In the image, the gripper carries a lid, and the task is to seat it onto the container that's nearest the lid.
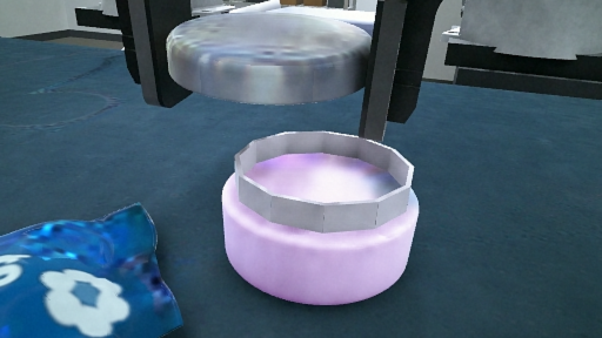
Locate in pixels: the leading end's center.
x=272, y=67
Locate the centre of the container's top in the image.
x=324, y=161
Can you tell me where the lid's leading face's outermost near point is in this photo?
x=263, y=105
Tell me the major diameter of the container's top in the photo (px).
179 px
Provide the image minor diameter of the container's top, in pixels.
72 px
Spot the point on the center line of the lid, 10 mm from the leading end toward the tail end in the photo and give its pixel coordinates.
x=272, y=33
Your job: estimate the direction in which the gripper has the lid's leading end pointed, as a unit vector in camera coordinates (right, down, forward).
[-0.04, 0.86, 0.51]
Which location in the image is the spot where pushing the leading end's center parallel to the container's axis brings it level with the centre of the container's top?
x=270, y=145
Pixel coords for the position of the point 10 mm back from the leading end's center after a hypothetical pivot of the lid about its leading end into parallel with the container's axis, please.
x=273, y=33
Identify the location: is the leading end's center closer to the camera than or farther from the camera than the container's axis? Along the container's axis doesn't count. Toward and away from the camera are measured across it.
Farther
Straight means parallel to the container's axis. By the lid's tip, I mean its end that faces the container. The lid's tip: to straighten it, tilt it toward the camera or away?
Toward, by 6°.
